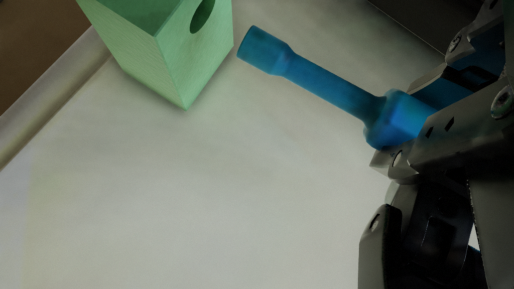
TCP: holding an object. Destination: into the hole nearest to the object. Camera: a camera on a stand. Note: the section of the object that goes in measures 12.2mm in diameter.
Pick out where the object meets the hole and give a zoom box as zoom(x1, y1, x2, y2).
zoom(150, 0, 360, 210)
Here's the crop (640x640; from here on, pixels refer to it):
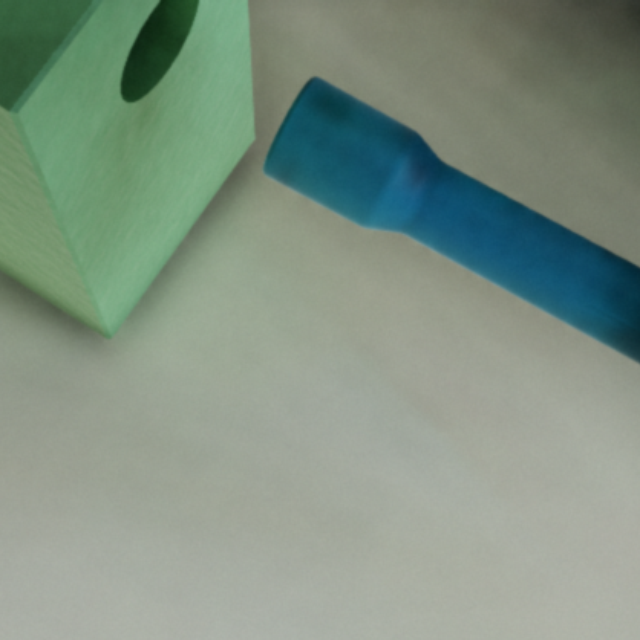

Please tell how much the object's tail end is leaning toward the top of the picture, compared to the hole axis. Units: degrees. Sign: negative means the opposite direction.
3

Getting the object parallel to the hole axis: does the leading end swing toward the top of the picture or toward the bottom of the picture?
Up

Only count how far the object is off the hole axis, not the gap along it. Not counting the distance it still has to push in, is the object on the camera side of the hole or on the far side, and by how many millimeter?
On the far side, 1.6 mm.

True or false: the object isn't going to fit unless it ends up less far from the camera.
True

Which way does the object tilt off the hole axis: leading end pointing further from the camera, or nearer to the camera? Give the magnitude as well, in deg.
Nearer, 7°

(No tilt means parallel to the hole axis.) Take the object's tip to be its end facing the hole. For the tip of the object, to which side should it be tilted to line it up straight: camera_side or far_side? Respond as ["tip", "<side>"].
["tip", "far_side"]

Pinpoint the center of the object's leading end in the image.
(286, 124)

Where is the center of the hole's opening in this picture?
(160, 42)

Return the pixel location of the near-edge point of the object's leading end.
(282, 120)

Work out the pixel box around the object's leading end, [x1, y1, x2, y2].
[260, 73, 313, 173]

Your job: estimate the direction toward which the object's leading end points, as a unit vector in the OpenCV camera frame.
[-0.88, -0.48, -0.02]

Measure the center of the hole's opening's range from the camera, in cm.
16.9 cm

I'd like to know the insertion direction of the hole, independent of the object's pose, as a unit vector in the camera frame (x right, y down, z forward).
[-0.84, -0.54, 0.09]

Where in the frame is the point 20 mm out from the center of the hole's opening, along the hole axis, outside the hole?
(313, 137)

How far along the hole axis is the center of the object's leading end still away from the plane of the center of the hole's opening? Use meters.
0.0164 m

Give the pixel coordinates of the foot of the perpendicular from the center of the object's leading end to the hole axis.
(285, 119)

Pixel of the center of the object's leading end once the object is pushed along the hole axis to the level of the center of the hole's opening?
(163, 47)
